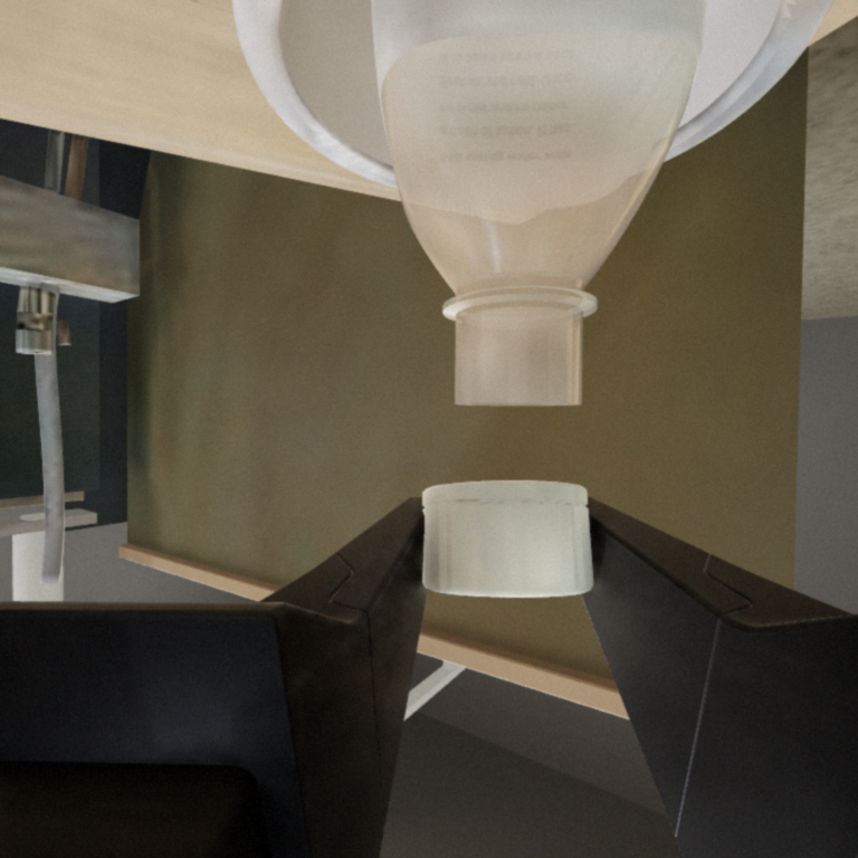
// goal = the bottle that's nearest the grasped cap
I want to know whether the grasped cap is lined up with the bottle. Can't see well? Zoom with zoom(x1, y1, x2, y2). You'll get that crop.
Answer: zoom(370, 380, 630, 640)
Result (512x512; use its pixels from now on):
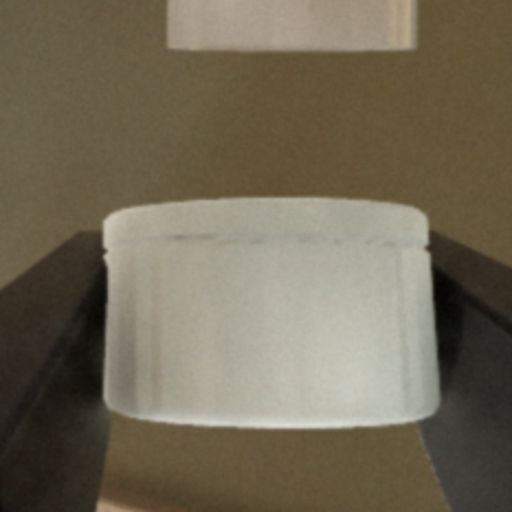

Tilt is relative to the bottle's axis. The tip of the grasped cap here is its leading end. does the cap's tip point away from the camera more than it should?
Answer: yes

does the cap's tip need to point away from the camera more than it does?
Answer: no

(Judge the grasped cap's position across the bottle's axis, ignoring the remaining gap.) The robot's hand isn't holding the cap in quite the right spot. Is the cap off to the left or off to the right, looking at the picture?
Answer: It's off to the left.

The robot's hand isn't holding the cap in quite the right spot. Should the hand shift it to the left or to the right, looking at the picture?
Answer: It should shift it to the right.

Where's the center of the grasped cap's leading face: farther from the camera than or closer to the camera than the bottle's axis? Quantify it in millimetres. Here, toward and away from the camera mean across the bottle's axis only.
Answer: Unclear from this view: probably between 10.0 mm closer and 16.0 mm farther. I'd look again from closer, or from another side.

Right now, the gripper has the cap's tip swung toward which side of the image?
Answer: Left

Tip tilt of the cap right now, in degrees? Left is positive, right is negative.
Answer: +3°
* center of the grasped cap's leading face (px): (261, 217)
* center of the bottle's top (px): (289, 48)
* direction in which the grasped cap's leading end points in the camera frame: [0.00, -0.97, 0.23]
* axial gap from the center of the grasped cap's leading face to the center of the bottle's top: 17.3 mm
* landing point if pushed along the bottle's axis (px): (263, 48)
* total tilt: 14°
